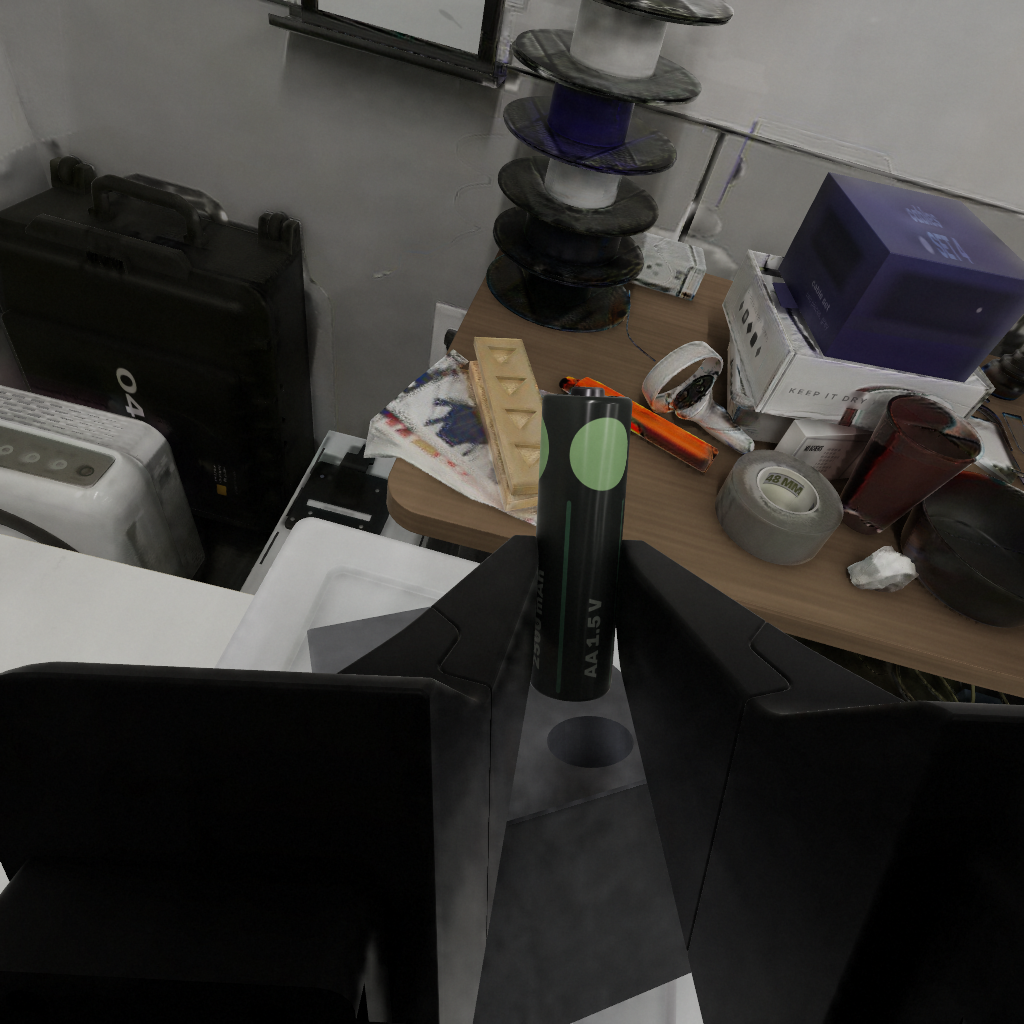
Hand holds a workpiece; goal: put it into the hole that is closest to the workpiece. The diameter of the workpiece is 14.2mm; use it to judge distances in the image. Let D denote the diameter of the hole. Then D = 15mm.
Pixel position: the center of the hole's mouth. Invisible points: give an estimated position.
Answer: (589, 740)
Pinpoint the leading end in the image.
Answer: (569, 684)
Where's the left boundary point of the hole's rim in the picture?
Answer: (546, 740)
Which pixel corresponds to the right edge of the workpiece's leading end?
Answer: (610, 687)
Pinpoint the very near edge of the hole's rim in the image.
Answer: (591, 767)
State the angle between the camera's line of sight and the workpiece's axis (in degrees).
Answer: 64°
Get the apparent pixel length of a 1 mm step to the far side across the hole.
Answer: 3.5
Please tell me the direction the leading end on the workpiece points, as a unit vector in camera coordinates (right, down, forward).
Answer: [-0.04, 0.98, 0.20]
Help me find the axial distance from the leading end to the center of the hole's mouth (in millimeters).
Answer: 9.8 mm
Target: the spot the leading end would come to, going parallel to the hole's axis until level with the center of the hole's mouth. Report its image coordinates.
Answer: (571, 734)
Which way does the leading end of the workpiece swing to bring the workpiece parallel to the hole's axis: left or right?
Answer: Right
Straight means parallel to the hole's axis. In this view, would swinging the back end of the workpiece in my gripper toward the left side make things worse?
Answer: No
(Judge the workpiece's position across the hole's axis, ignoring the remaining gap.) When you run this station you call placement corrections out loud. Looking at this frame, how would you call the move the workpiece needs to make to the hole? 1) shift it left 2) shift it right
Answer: 2
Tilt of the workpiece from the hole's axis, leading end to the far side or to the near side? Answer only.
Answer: Near side
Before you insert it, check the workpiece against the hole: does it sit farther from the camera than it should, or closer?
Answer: Farther
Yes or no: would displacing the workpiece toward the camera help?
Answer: Yes
